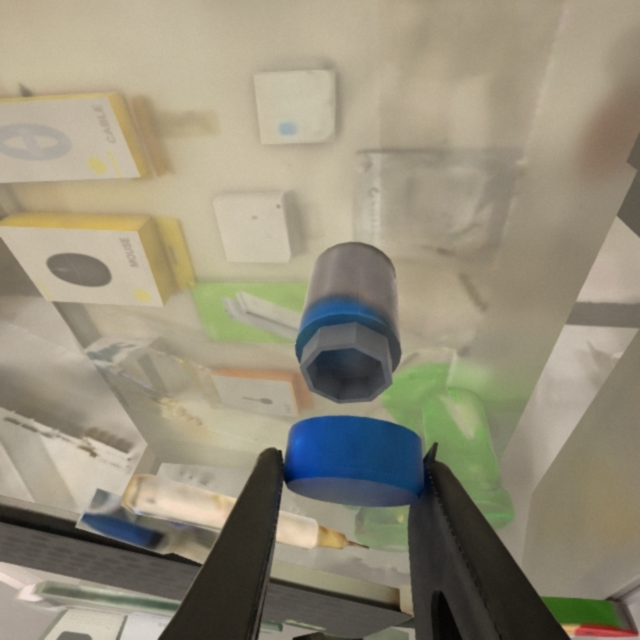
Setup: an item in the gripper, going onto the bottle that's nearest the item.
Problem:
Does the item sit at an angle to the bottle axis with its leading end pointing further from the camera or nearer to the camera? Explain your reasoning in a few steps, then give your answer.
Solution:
Leading end at (354, 440)
10 mm back along its center line: (351, 494)
If it were straight, that would be at (351, 490)
The difference has a component of 6.0 px further from the camera
At about 2.52 px/mm, that's 6.0 / 2.52 = 2.4 mm
Its tail end leans asin(2.4 / 10) = 14° that way, so its leading end points nearer to the camera
=> Nearer

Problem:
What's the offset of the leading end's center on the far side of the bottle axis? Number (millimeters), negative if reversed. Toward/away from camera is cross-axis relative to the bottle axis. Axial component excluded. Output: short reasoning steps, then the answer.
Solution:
Leading end at (354, 440), bottle at (345, 376)
Gap along the axis ≈ 14.2 mm
Pushed straight on, it lands at (356, 383)
Its miss has a component of 7.0 px further from the camera
Scale that way ≈ 2.9 px/mm
Offset = 7.0 / 2.9 = 2.4 mm
=> +2.4

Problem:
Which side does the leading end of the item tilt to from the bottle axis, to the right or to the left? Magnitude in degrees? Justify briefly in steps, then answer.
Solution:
Leading end at (354, 440)
10 mm back along its center line: (351, 494)
If it were straight, that would be at (351, 490)
The difference has a component of 0.1 px to the left
At about 5.59 px/mm, that's 0.1 / 5.59 = 0.0 mm
Its tail end leans asin(0.0 / 10) = 0° that way
=> 0°

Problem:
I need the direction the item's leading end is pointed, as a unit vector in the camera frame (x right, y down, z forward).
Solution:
[0.10, -0.82, 0.57]

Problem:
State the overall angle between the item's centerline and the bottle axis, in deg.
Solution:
14°
